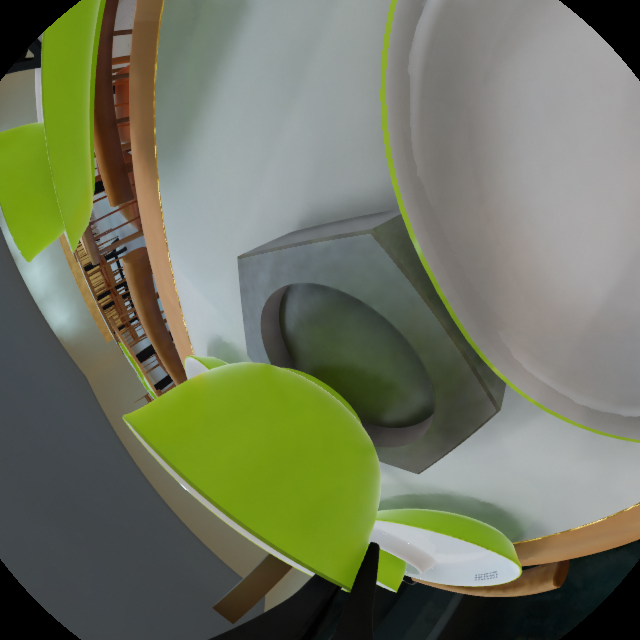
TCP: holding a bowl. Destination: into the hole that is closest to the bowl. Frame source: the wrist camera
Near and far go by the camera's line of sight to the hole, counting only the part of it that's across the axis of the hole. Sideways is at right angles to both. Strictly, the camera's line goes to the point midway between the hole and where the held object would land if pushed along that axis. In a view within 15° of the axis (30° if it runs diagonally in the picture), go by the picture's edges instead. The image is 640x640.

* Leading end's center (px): [308, 414]
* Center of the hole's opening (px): [334, 378]
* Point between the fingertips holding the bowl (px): [363, 545]
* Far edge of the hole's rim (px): [306, 410]
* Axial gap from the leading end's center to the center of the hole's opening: 7 mm
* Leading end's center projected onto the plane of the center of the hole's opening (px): [316, 405]
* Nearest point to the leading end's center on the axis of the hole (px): [325, 389]
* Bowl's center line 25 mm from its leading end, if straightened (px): [275, 449]

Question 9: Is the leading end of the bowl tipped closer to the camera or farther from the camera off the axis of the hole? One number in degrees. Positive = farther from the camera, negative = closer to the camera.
5.9

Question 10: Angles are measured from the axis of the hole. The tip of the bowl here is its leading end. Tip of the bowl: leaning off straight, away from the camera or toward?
Away

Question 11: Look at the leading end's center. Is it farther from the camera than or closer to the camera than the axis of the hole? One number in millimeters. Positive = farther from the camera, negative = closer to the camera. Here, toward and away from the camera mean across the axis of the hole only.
31

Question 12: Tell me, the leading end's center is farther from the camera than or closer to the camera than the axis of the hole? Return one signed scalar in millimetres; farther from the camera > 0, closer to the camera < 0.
31

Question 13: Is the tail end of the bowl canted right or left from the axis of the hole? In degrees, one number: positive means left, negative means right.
-5.3

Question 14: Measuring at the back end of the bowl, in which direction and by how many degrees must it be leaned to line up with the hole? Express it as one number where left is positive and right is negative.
+5.3°
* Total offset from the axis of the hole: 31 mm
